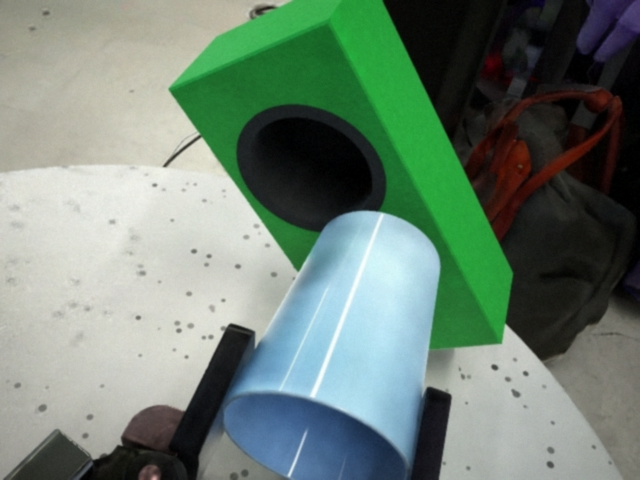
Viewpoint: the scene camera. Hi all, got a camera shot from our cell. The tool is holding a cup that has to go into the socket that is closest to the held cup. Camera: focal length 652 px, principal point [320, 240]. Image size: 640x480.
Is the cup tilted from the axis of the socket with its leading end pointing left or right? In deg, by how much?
left, 1°
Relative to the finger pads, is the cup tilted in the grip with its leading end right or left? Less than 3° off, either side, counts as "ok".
ok
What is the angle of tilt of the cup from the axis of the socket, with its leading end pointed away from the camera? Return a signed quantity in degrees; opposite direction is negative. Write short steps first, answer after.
Leading end at [379, 254]
50 mm back along its center line: [331, 393]
If it were straight, that would be at [330, 387]
The difference has a component of 4.3 px farther from the camera
At about 2.09 px/mm, that's 4.3 / 2.09 = 2.1 mm
Its rear end leans asin(2.1 / 50) = 2° that way, so its leading end points closer to the camera
=> -2
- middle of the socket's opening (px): [309, 173]
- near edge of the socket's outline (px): [327, 124]
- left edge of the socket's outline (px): [250, 146]
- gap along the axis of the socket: 27.1 mm
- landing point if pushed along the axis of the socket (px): [399, 200]
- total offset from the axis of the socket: 32.1 mm
